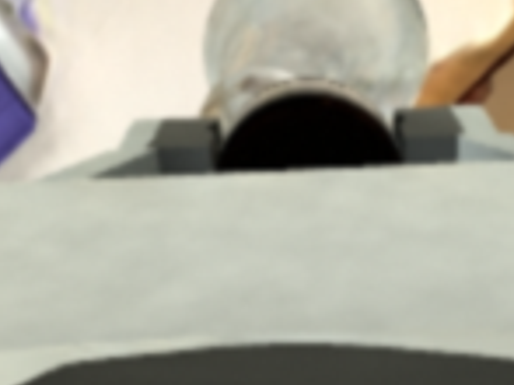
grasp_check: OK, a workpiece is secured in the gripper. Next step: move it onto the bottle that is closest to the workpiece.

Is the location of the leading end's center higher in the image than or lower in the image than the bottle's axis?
Higher

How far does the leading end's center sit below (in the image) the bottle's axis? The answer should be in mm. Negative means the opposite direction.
-2.2

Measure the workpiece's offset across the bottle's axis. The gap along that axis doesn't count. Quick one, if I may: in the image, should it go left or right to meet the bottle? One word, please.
left

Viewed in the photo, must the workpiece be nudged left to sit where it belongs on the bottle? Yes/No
Yes
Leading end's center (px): x=309, y=163
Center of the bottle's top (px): x=253, y=146
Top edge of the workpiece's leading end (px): x=309, y=75
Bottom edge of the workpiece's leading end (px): x=309, y=247
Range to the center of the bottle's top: 16.8 cm
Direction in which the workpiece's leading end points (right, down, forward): [-0.01, -0.24, 0.97]
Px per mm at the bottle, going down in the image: 5.0
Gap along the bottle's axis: 21.0 mm
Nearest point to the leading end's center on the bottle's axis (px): x=234, y=174
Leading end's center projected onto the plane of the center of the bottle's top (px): x=318, y=136
